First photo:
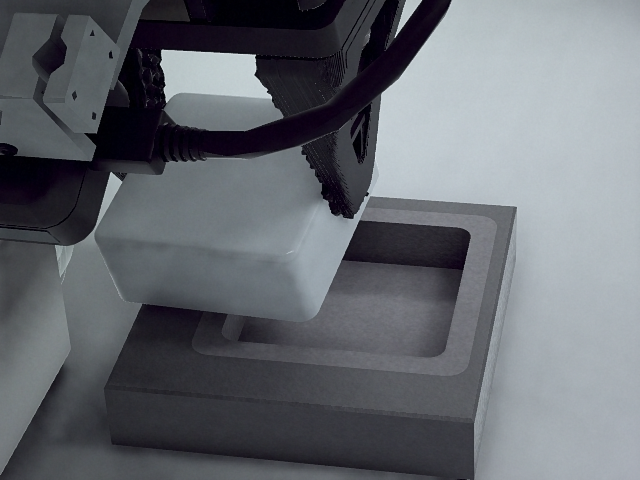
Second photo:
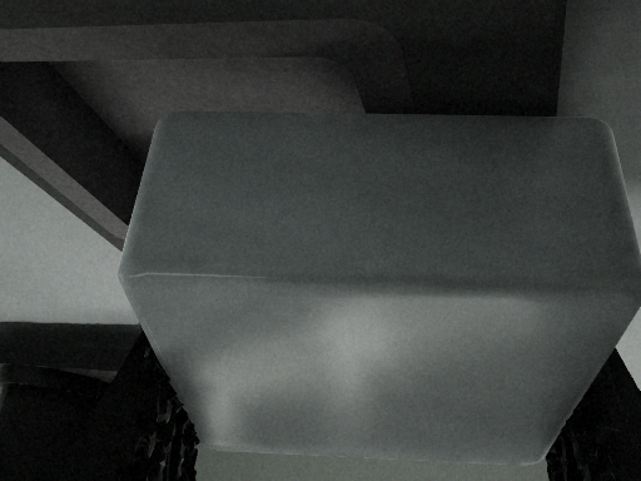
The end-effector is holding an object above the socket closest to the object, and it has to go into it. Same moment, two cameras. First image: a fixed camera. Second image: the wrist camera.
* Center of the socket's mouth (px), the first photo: (350, 282)
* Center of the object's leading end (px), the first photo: (251, 232)
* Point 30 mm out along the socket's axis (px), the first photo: (346, 190)
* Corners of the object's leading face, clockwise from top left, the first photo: (195, 150), (384, 165), (313, 324), (114, 300)
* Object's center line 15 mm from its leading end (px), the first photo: (237, 194)
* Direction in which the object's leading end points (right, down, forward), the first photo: [0.23, 0.69, 0.69]
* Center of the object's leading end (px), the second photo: (375, 247)
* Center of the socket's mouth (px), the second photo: (210, 169)
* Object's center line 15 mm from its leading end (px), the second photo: (373, 330)
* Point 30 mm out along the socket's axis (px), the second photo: (168, 342)
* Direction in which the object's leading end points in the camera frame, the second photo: [0.06, -0.82, 0.57]
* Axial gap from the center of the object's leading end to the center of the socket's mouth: 10 mm
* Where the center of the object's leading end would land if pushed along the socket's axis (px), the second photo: (383, 191)
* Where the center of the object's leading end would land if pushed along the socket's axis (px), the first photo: (253, 261)
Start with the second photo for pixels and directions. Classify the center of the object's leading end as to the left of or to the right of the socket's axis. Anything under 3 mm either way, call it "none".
Right
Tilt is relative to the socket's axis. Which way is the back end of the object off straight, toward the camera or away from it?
Toward the camera, by 14.2°.
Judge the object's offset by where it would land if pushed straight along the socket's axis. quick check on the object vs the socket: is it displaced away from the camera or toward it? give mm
toward the camera, 5 mm
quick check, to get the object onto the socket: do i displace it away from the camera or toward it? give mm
away from the camera, 5 mm
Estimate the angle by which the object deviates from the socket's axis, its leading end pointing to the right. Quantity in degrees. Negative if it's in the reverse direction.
-3.7
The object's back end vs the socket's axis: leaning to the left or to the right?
Right
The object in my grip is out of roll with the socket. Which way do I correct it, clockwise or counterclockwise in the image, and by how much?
Counterclockwise, by 10.1°.
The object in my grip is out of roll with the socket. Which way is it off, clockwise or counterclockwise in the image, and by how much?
Clockwise, by 10.1°.
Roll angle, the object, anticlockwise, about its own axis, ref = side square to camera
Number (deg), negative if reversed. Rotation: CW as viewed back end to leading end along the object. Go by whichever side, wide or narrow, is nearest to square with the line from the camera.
-0.4
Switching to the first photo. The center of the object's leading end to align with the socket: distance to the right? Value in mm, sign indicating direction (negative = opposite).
26
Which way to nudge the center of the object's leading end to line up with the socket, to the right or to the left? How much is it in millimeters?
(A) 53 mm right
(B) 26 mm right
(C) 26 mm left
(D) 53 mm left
B
